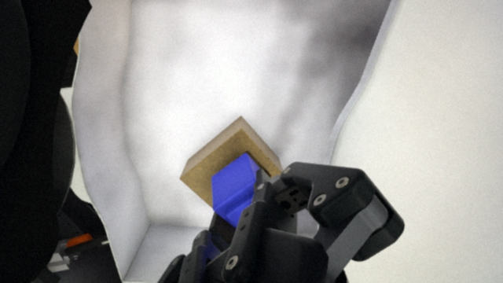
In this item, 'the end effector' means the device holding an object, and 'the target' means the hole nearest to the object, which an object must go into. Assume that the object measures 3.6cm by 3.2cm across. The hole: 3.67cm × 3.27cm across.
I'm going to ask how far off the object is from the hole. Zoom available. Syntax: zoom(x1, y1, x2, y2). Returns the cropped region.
zoom(190, 110, 320, 240)
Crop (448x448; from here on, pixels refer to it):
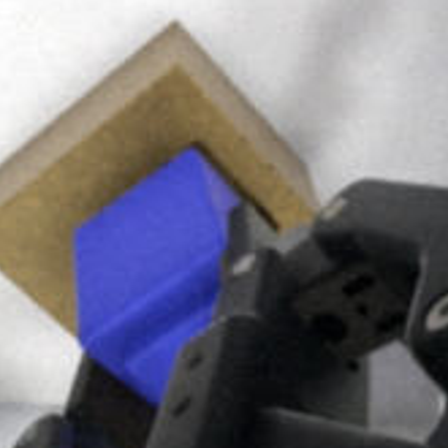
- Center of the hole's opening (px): [184, 227]
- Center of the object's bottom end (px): [170, 228]
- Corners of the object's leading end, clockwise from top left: [69, 230], [191, 142], [266, 227], [151, 307]
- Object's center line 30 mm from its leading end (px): [188, 311]
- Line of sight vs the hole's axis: 30.0°
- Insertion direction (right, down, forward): [-0.05, -0.38, 0.93]
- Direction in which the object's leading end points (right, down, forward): [-0.17, -0.45, 0.88]
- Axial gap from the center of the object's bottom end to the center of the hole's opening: 4.9 mm
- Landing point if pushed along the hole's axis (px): [170, 218]

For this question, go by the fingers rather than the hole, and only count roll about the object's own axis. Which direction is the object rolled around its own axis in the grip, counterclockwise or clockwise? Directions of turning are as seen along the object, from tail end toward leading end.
Clockwise

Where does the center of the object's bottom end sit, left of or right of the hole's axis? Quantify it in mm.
Left, 3.3 mm

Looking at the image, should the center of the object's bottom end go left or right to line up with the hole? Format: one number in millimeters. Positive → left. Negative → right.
-3.3

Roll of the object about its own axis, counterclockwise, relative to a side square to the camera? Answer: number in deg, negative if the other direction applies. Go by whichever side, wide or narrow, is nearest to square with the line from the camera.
+26.5

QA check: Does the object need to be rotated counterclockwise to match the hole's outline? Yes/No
Yes

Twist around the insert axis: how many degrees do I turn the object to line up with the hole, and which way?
3.7°, counterclockwise

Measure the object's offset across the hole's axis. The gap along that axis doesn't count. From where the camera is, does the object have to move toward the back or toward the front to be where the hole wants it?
back

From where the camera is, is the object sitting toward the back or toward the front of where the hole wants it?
front

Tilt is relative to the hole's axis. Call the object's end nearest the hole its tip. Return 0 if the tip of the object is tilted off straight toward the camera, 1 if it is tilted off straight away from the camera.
0

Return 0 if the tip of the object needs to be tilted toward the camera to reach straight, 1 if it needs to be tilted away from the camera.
1
